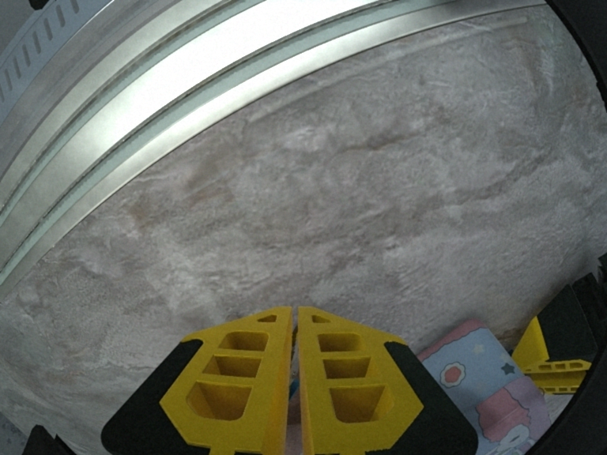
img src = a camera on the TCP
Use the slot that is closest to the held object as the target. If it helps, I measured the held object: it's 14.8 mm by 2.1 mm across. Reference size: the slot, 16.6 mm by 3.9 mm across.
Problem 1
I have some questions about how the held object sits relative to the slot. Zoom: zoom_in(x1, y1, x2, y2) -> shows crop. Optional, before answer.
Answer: zoom_in(200, 305, 350, 455)
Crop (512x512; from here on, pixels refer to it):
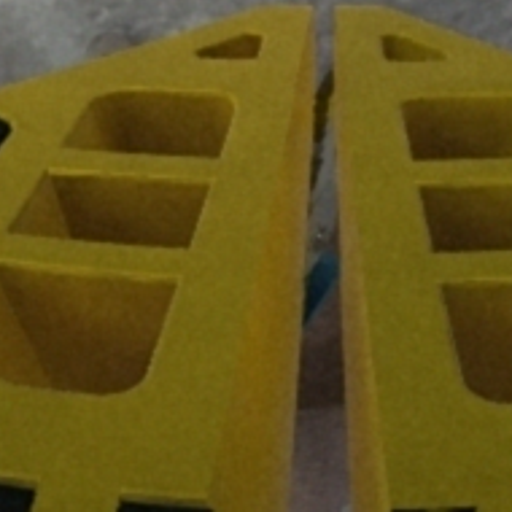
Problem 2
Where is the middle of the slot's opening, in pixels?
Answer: [297, 307]
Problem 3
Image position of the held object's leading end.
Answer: [306, 261]
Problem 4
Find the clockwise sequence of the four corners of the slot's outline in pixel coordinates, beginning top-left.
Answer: [313, 258], [340, 270], [280, 360], [250, 346]
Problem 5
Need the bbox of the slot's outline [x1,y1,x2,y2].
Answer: [250, 258, 340, 360]
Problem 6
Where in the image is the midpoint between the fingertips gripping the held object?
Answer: [324, 47]
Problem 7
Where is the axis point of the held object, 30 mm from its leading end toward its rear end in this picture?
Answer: [332, 85]
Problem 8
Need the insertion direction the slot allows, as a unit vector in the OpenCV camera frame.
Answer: [-0.13, 0.93, 0.34]
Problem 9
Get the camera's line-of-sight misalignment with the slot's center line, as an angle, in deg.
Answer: 36 degrees
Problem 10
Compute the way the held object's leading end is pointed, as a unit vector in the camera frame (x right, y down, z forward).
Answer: [-0.11, 0.92, 0.37]
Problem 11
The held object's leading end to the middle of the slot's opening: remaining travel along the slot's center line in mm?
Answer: 5.9 mm
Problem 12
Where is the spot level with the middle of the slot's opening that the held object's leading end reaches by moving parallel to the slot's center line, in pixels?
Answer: [302, 289]
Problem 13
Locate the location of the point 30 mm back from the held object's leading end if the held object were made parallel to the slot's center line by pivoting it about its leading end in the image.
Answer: [336, 82]
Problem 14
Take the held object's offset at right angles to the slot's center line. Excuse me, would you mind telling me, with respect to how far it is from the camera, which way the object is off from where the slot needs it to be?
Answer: Too far from the camera
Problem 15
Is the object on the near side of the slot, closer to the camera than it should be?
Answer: No
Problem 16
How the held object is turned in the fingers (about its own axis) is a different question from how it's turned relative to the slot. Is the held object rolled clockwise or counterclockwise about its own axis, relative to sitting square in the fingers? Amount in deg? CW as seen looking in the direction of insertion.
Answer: Clockwise, 25 degrees
